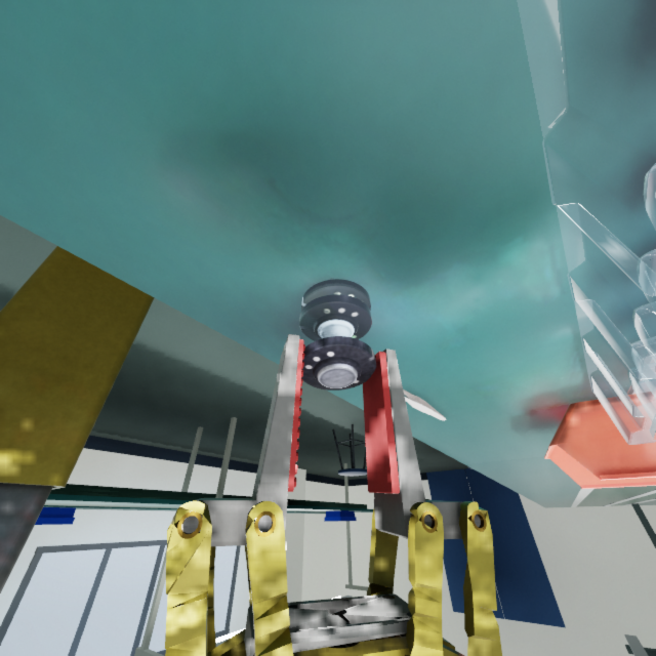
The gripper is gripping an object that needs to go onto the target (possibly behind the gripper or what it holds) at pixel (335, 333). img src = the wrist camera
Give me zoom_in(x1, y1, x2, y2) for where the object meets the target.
zoom_in(270, 290, 390, 410)
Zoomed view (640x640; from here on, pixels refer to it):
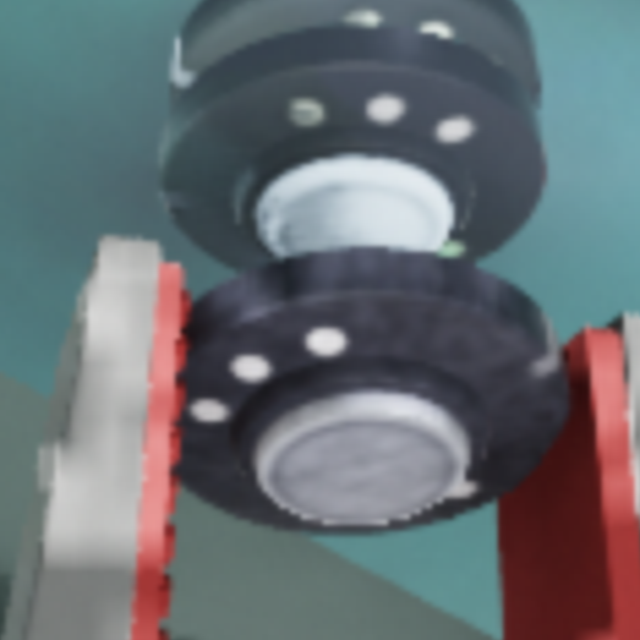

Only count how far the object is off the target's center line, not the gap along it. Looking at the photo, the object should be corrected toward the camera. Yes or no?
Yes

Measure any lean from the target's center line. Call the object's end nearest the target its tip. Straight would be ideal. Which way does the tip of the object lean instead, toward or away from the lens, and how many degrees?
Away from the lens, 8°

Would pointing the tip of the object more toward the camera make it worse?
No

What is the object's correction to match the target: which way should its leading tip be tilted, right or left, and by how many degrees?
Right, 2 degrees
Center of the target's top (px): [354, 232]
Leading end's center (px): [356, 378]
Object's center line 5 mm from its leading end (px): [359, 426]
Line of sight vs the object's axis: 54°
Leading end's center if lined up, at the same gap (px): [358, 362]
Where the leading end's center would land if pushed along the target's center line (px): [352, 250]
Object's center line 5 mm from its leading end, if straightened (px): [357, 430]
